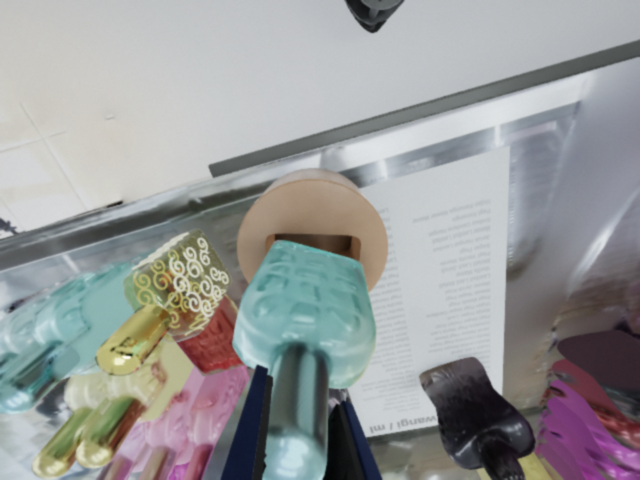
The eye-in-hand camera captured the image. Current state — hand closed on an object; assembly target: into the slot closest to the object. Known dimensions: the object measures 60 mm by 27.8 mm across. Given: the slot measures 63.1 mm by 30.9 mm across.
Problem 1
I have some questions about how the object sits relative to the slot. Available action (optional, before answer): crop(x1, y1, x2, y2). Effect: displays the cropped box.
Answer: crop(140, 140, 480, 480)
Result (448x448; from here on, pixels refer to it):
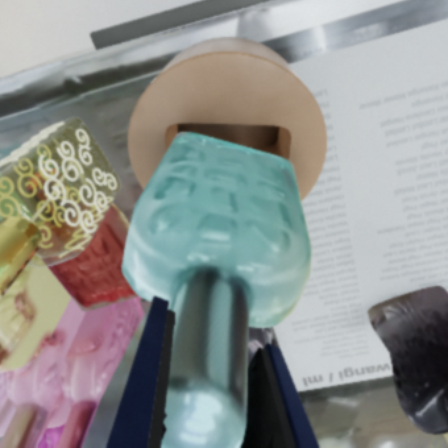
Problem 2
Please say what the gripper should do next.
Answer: Tilt the object's back end 4° to the right, pivoting on its leading end. Roll it 14° anticlockwise, as seen from its back end. Shift the object 1.3 mm to the left and 5.5 mm nearer to the camera. Then push it straight in.
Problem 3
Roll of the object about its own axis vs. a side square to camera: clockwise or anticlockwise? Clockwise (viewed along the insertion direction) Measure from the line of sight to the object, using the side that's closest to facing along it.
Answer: clockwise
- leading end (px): (230, 167)
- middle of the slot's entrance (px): (227, 152)
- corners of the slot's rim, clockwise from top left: (164, 122), (292, 125), (286, 180), (167, 177)
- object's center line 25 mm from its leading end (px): (226, 195)
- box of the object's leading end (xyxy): [167, 126, 296, 204]
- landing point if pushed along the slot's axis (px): (230, 161)
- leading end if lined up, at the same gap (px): (227, 157)
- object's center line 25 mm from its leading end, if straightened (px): (230, 195)
